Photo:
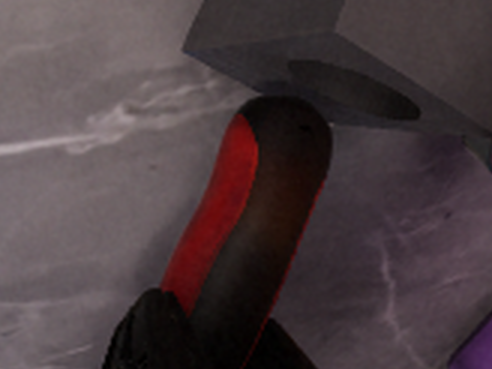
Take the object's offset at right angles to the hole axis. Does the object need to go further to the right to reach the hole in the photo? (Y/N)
Y
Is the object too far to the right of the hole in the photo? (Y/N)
N
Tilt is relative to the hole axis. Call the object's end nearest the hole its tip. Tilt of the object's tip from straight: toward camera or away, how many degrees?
Away, 3°
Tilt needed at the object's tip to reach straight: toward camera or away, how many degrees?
Toward, 3°
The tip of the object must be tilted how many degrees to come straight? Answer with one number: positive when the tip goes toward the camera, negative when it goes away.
+3°
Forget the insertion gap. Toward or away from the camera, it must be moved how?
Toward the camera
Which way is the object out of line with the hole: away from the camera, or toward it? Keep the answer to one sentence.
It is out of line away from the camera.
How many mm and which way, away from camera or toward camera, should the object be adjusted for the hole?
7.3 mm toward the camera.
